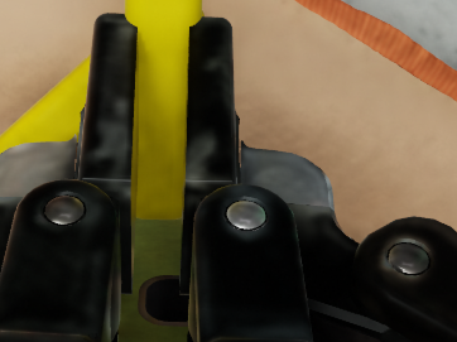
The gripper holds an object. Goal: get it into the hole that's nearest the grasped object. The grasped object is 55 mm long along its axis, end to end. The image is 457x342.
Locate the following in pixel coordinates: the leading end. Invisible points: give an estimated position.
(158, 214)
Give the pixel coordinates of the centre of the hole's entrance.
(183, 300)
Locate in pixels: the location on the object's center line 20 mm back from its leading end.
(161, 93)
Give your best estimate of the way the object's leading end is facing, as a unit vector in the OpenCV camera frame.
[-0.04, 0.95, 0.32]
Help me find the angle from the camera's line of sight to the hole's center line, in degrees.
52°
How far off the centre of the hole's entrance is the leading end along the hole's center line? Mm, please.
13.6 mm
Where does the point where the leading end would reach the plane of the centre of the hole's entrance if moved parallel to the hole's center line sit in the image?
(156, 283)
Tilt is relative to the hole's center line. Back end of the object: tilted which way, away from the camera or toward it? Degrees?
Away from the camera, 10°
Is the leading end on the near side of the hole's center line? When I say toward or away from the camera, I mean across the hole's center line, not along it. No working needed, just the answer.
no
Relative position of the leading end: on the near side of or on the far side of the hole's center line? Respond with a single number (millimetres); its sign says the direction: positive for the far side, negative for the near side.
4.1
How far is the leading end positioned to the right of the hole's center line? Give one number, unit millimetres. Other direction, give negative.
-4.3
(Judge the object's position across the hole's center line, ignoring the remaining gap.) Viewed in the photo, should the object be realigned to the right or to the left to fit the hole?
Right
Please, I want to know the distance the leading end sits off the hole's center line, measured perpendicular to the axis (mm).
6.0 mm
